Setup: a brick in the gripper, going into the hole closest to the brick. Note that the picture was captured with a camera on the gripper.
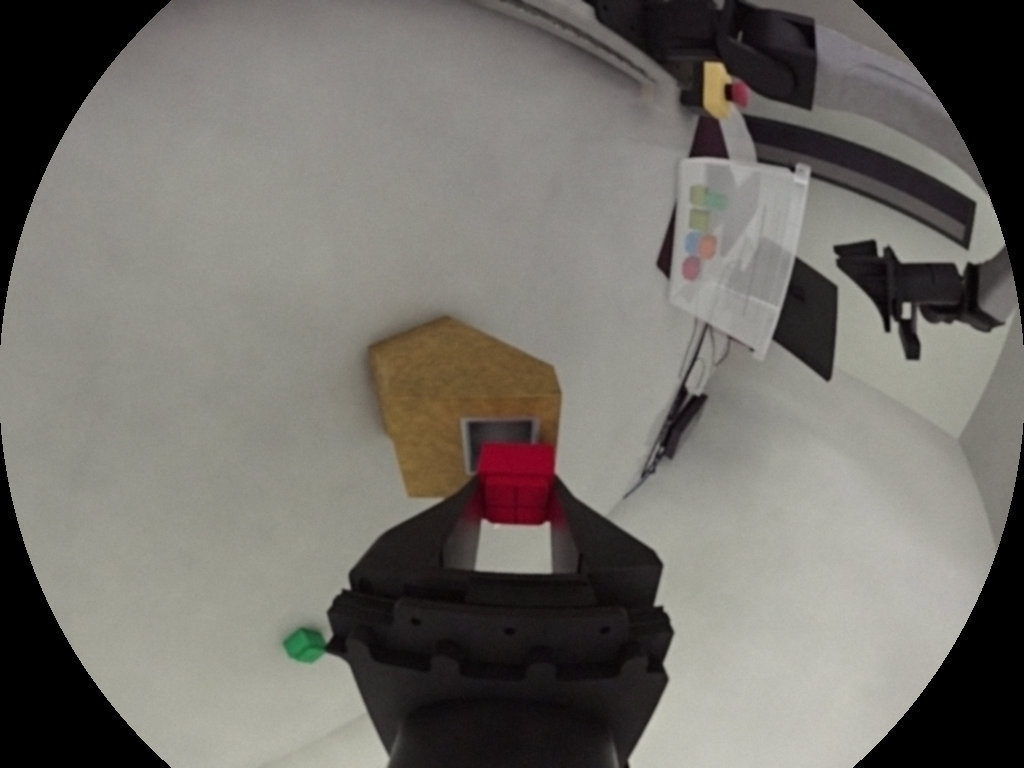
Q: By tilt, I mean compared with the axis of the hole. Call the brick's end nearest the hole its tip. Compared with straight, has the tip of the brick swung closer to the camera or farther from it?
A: farther
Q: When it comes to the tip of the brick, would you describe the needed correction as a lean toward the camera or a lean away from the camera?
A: Toward
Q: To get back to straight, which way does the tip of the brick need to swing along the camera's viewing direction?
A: Toward the camera
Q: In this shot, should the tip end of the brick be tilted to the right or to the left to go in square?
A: It should be tilted to the left.
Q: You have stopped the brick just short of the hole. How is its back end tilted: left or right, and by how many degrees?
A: Left, 5°
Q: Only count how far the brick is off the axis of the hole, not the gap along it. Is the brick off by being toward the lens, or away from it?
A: Away from the lens, 6 mm.
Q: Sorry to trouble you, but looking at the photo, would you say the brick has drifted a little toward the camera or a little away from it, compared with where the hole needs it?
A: away
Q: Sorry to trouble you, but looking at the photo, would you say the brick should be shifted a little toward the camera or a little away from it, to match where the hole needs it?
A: toward
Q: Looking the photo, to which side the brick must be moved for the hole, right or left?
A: Left
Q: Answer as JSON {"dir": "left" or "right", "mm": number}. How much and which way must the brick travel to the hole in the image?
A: {"dir": "left", "mm": 8}
